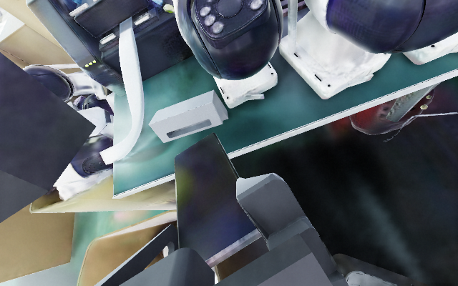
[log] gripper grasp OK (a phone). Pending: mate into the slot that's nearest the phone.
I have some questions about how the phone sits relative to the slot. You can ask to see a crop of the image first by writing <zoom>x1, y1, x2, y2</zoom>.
<zoom>70, 56, 300, 286</zoom>
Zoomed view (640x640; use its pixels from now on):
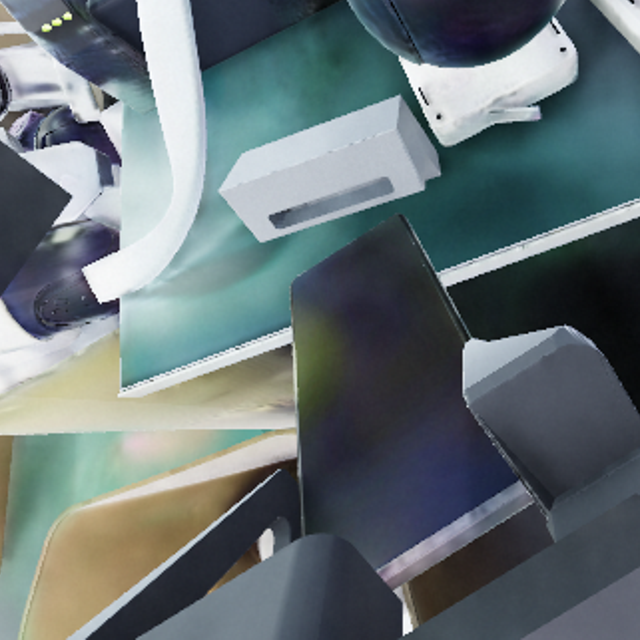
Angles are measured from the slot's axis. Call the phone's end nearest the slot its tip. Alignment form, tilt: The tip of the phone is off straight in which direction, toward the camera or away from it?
The tip is off straight by 14° away from the camera.
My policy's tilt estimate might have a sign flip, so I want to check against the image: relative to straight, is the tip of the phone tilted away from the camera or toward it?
The tip is tilted away from the camera.
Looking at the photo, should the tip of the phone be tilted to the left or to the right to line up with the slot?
To the right.
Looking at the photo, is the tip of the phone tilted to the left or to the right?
To the left.
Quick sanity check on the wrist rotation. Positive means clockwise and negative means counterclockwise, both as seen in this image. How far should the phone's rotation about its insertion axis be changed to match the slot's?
6°
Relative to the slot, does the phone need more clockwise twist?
Yes.
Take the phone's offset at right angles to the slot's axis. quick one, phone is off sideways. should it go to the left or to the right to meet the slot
to the left
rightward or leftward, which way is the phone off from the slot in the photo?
rightward
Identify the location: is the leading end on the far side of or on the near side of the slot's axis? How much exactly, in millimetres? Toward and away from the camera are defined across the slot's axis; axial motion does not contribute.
far side, 15.3 mm
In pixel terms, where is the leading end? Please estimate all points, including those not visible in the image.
(349, 250)
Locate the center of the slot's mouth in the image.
(329, 204)
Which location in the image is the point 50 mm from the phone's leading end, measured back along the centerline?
(364, 306)
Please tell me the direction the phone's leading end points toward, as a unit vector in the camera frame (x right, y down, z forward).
[-0.30, -0.48, 0.82]
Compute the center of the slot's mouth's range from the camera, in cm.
25.2 cm
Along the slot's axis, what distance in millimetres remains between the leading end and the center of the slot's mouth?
16.1 mm
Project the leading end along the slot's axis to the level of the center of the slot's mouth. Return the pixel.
(352, 232)
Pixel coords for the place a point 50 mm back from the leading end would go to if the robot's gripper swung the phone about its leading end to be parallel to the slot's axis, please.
(334, 323)
